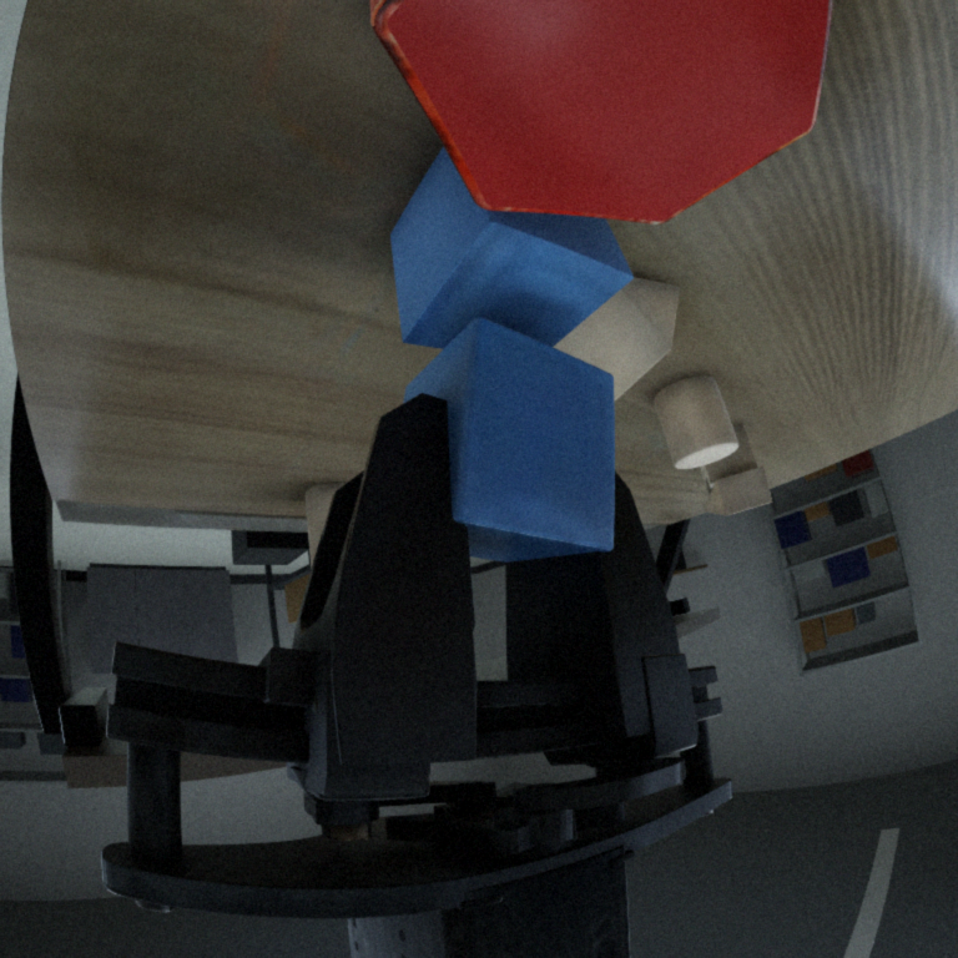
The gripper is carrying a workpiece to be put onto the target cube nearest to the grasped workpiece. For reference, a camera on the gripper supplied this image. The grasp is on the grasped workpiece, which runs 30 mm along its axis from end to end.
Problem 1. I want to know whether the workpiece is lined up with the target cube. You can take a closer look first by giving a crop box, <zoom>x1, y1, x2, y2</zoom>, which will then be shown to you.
<zoom>100, 80, 670, 650</zoom>
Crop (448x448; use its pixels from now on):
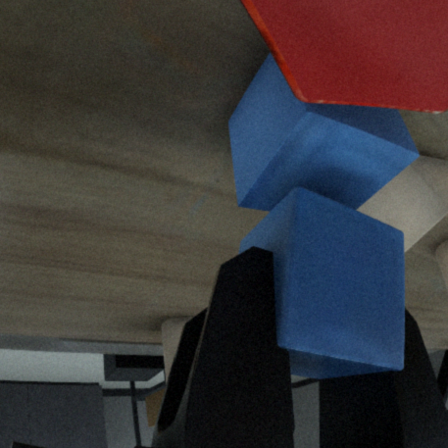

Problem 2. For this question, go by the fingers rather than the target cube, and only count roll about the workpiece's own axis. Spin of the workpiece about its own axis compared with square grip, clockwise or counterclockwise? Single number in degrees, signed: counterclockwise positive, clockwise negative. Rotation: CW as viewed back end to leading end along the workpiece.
+1

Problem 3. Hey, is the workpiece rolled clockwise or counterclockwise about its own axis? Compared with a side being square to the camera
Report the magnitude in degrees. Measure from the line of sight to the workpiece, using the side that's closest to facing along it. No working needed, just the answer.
clockwise, 30°

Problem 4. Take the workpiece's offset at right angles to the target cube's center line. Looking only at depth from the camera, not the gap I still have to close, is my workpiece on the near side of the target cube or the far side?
It's on the far side.

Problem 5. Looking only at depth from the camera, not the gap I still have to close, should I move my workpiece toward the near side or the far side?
Toward the near side.

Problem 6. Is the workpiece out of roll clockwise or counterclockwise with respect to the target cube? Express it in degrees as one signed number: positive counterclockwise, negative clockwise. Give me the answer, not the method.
+1

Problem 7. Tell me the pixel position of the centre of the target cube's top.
x=327, y=179

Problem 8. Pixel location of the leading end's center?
x=318, y=235

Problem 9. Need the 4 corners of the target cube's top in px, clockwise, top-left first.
x=307, y=110, x=421, y=155, x=340, y=224, x=236, y=207

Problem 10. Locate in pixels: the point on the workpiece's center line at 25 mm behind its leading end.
x=309, y=344

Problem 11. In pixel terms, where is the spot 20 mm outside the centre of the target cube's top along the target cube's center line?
x=349, y=262

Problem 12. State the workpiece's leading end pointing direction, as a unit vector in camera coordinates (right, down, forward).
[0.09, -0.95, 0.28]

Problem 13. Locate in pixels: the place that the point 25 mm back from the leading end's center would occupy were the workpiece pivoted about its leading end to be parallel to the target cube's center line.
x=341, y=342

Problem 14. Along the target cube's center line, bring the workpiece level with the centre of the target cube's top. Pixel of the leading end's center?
x=311, y=207

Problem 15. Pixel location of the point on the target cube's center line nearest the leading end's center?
x=335, y=208
